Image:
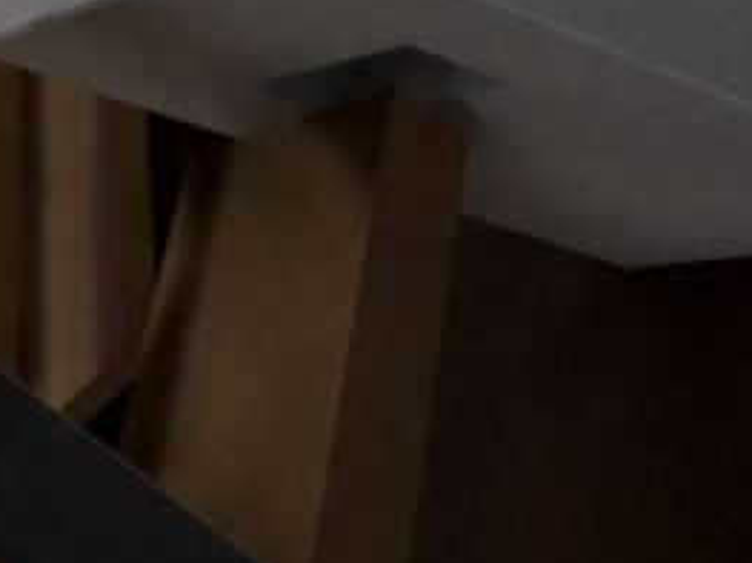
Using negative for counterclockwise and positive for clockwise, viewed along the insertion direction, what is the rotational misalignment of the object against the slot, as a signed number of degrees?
+11°
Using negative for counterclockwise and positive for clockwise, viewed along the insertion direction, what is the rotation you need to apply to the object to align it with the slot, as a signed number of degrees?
-11°
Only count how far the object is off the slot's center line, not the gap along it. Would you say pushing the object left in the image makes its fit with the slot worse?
Yes
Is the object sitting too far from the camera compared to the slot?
Yes
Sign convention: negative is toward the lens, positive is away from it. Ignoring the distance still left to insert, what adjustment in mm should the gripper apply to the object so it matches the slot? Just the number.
-4.3
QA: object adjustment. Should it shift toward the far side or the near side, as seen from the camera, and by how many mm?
Near side, 4.3 mm
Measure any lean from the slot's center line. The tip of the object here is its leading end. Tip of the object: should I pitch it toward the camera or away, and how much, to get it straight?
Toward, 17°
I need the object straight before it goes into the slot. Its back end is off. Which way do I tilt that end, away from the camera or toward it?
Away from the camera.
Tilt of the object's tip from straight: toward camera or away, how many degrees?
Away, 17°
